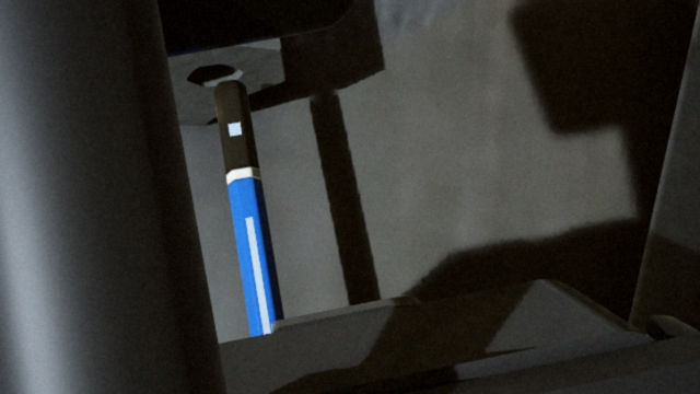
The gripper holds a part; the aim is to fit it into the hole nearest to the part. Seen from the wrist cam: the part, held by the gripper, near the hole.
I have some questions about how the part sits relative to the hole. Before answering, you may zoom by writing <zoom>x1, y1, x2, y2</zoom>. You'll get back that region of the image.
<zoom>120, 10, 290, 180</zoom>
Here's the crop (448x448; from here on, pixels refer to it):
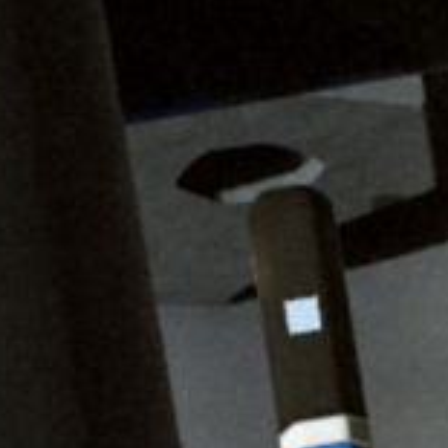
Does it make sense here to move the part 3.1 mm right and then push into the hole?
No. That move goes the wrong way. Move the part 3.1 mm left. Then slide it straight in.
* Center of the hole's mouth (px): (249, 174)
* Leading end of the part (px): (286, 192)
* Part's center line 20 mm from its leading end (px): (319, 397)
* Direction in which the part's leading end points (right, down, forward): [-0.18, -0.95, 0.24]
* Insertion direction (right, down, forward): [-0.16, -0.96, 0.22]
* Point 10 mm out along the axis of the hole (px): (263, 275)
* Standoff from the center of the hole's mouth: 2.9 mm
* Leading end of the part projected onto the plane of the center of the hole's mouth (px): (282, 163)
